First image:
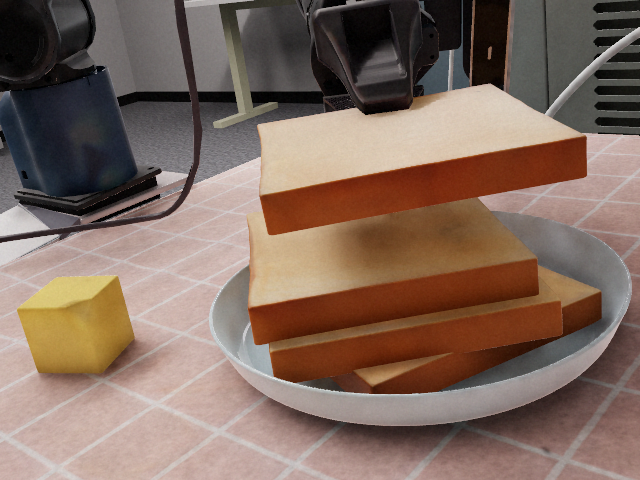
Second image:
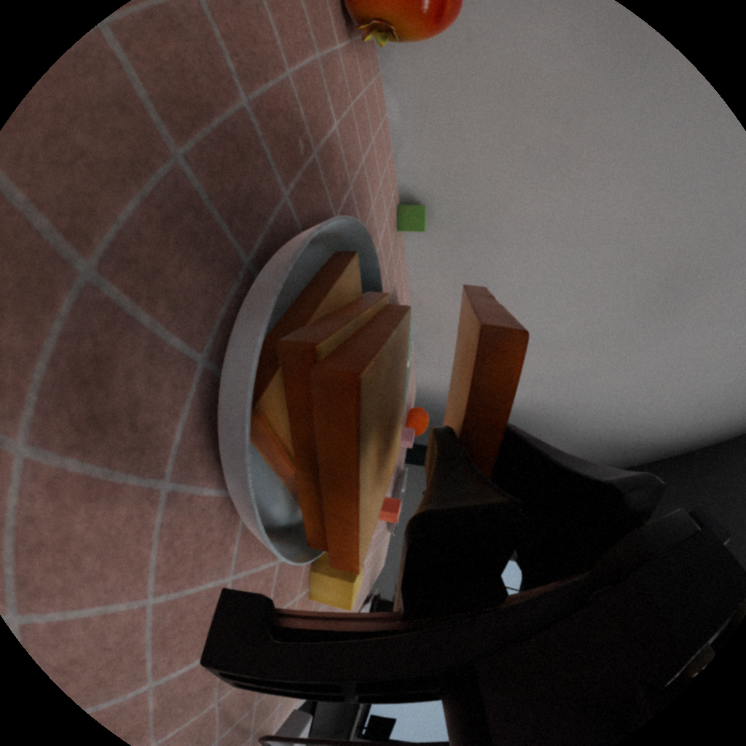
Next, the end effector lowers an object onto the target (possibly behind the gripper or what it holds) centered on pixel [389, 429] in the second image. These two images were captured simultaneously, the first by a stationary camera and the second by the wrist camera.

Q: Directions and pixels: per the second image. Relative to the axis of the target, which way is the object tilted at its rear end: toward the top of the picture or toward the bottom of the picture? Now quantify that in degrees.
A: Down, 1 degree

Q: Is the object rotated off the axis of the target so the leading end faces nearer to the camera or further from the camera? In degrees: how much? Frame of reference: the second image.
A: Nearer, 1 degree

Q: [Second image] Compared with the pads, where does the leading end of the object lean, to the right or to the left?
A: Left

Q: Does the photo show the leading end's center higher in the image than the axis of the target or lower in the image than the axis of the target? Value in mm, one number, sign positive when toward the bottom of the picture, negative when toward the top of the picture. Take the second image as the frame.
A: -17
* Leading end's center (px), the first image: (400, 165)
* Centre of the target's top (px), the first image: (371, 231)
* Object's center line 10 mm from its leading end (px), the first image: (397, 141)
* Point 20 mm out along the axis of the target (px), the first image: (366, 188)
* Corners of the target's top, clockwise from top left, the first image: (246, 212), (460, 176), (542, 257), (247, 309)
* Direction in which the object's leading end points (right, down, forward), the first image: [0.16, 0.92, 0.36]
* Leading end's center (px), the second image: (452, 404)
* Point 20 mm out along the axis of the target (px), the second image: (427, 434)
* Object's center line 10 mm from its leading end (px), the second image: (471, 407)
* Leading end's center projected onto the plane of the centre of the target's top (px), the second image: (394, 396)
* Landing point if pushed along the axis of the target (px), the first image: (407, 234)

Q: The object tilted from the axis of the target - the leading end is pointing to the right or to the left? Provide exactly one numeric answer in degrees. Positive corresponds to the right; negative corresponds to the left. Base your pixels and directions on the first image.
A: 1

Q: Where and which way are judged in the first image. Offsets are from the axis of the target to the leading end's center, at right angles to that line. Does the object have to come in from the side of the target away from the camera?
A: No

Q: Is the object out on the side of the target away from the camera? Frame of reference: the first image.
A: No
